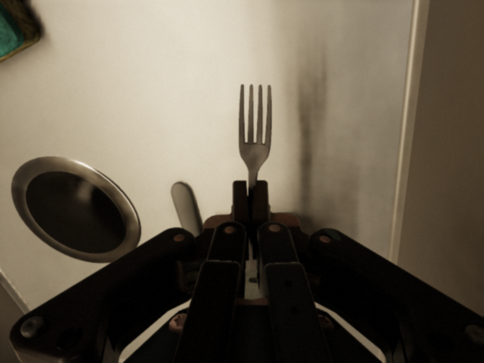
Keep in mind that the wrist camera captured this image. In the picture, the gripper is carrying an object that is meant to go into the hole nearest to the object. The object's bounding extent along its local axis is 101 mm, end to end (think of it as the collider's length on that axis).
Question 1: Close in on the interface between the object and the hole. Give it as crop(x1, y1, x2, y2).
crop(200, 220, 300, 320)
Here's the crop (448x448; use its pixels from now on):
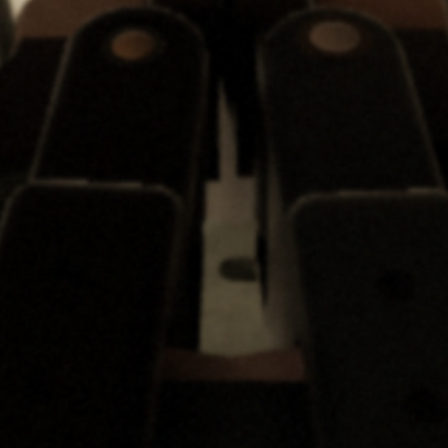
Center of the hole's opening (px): [247, 269]
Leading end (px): [230, 220]
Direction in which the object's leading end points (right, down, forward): [0.00, 0.89, 0.46]
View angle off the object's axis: 48 deg
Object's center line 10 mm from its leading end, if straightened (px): [218, 161]
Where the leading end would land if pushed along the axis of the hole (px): [243, 286]

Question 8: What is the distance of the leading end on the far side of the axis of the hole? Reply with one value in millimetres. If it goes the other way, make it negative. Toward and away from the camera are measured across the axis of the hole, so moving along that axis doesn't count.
-2.7

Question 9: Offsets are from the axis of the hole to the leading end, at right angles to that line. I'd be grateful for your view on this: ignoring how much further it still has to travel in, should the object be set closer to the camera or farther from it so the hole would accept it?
farther

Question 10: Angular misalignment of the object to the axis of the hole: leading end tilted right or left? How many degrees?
Left, 10 deg

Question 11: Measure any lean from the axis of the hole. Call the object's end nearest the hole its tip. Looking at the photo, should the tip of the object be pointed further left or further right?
It should be pointed further right.

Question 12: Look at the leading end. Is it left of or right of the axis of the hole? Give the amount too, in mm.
Left, 1.0 mm

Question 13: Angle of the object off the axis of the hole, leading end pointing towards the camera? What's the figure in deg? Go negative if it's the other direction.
+2
